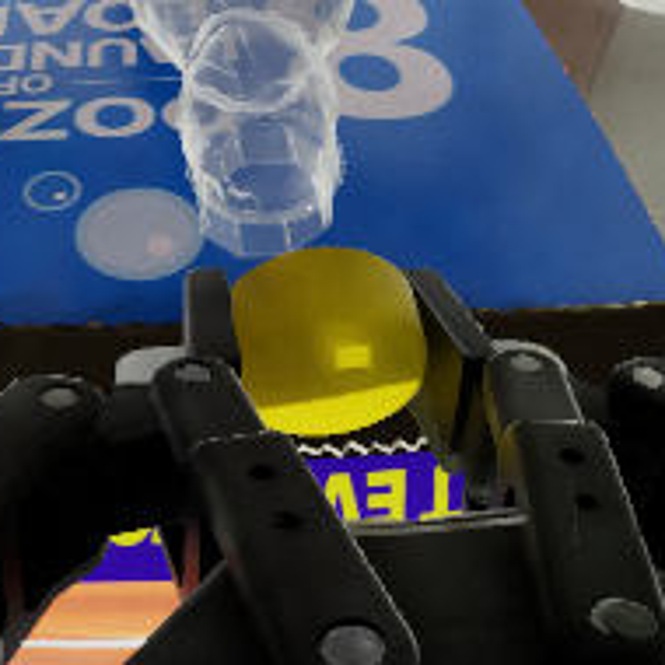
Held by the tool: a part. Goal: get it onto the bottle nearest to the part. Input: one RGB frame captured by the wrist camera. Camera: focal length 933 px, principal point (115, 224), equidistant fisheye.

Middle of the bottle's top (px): (266, 211)
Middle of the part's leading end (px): (317, 314)
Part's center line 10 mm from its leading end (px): (325, 357)
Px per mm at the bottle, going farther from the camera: 3.4
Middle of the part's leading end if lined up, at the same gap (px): (284, 348)
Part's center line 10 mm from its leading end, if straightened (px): (324, 358)
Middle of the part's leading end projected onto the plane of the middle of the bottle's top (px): (293, 176)
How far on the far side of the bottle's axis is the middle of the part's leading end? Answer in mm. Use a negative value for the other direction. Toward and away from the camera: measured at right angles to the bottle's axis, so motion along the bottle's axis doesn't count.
-9
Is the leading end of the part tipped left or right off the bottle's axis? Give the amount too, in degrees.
1° left
